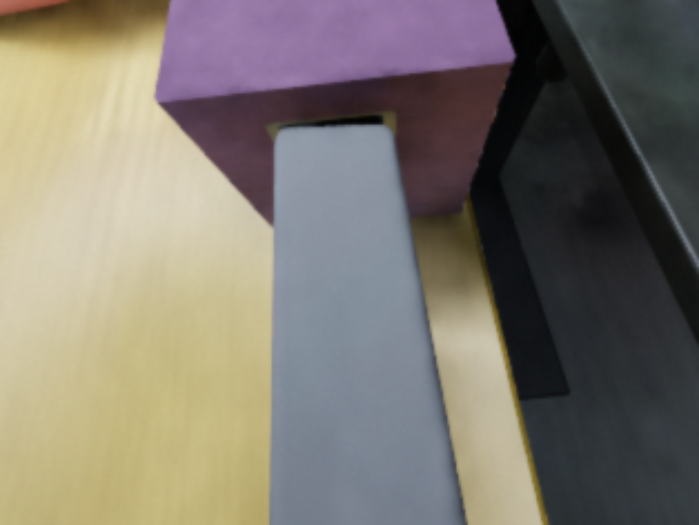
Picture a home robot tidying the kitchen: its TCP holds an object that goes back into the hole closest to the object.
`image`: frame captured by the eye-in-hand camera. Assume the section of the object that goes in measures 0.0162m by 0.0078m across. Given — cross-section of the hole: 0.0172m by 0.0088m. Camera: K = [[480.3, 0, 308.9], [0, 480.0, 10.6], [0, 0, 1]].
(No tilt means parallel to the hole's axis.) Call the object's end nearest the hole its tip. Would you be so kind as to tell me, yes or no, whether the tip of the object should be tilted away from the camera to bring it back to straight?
No
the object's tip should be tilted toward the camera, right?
yes
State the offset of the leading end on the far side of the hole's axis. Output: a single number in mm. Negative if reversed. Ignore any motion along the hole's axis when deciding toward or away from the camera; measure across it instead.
-11.2
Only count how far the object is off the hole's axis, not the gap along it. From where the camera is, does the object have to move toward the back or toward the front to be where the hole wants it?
back
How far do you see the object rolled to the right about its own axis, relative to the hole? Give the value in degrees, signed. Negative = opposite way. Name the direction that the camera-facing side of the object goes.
1.7
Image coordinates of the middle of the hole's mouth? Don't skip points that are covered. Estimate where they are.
(332,130)
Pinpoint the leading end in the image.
(332,136)
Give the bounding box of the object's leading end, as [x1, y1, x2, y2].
[274, 114, 387, 155]
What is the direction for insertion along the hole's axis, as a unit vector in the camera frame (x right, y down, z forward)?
[-0.04, -0.79, 0.61]
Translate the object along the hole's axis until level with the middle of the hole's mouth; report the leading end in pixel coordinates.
(330,100)
